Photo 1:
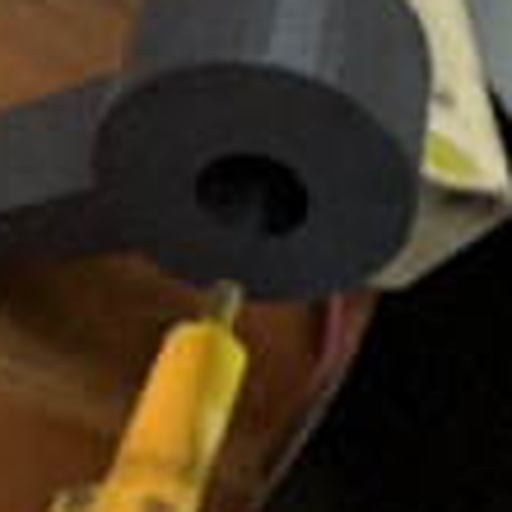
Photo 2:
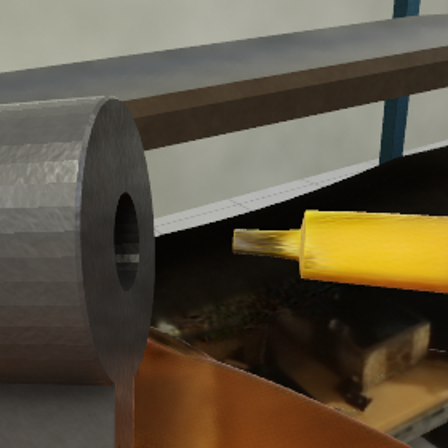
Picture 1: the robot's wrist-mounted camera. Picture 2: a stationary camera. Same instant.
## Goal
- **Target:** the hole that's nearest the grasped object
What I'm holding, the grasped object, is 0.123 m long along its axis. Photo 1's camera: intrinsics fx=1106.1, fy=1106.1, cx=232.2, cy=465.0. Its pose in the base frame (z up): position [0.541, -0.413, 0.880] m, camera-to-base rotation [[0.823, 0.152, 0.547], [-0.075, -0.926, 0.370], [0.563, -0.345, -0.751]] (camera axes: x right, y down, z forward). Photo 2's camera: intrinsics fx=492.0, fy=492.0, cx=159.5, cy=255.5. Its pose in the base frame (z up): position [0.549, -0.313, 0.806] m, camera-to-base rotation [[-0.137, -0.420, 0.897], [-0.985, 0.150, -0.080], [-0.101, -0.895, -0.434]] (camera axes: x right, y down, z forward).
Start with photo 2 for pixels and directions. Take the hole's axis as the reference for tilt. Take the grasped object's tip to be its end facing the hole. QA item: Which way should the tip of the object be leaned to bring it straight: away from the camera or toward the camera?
The tip should be leaned 3° toward the camera.
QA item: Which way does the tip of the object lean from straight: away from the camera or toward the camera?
The tip leans 3° away from the camera.
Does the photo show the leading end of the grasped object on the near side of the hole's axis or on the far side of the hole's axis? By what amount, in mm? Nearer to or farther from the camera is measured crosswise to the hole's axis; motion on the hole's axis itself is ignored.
0 mm
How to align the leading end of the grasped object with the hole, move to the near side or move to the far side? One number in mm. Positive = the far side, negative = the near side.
0
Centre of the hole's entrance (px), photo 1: (251, 197)
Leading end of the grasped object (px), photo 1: (228, 290)
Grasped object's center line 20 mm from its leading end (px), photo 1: (187, 402)
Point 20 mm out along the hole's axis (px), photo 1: (228, 300)
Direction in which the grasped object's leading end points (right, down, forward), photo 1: [0.27, -0.82, 0.51]
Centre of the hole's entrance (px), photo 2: (127, 242)
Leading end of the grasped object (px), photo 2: (234, 241)
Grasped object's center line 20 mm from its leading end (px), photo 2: (361, 248)
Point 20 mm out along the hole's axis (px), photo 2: (243, 239)
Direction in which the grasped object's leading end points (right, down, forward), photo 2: [-0.97, -0.06, 0.24]
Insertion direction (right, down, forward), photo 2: [-0.98, 0.02, 0.19]
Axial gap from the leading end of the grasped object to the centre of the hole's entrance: 18 mm
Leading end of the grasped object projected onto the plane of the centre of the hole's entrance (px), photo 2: (127, 243)
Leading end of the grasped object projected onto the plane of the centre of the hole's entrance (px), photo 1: (249, 196)
